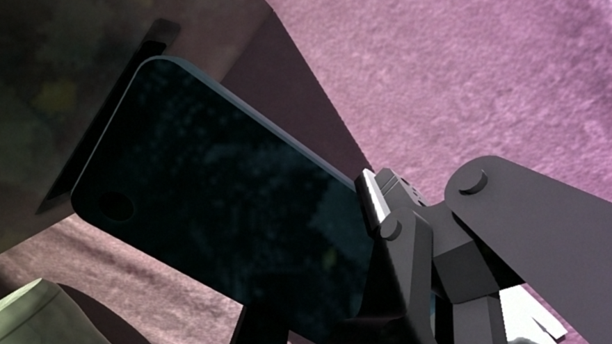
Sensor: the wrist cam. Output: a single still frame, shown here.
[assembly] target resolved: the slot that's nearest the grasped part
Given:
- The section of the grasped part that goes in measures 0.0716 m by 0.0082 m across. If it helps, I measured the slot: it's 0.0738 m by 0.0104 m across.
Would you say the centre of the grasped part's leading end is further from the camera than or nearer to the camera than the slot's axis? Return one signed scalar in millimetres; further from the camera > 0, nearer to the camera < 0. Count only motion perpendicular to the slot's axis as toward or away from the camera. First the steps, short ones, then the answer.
Leading end at (109, 131), slot at (103, 126)
Gap along the axis ≈ 3.2 mm
Pushed straight in, it lands at (100, 125)
Its miss has a component of 3.0 px nearer to the camera
Scale that way ≈ 1.44 px/mm
Offset = 3.0 / 1.44 = 2.1 mm
Answer: -2.1

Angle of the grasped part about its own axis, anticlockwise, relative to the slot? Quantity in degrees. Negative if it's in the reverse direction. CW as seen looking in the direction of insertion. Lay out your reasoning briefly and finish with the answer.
Across its leading end, its midline runs from (74, 195) to (149, 55)
Matched to the slot, that would run from (77, 193) to (147, 55)
So it's rolled about 2° clockwise
Answer: -2

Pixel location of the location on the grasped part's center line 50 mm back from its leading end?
(234, 208)

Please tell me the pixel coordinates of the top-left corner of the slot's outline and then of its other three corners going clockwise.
(145, 39), (168, 43), (73, 189), (44, 202)

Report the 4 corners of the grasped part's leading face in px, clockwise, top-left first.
(141, 54), (157, 56), (84, 190), (64, 200)

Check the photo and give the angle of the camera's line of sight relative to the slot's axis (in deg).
66 degrees

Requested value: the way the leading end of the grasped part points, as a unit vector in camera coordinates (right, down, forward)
[-0.79, -0.58, -0.20]

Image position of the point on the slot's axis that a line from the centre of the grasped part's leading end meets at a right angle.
(111, 133)

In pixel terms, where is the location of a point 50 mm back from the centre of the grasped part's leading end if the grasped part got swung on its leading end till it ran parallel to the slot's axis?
(225, 220)
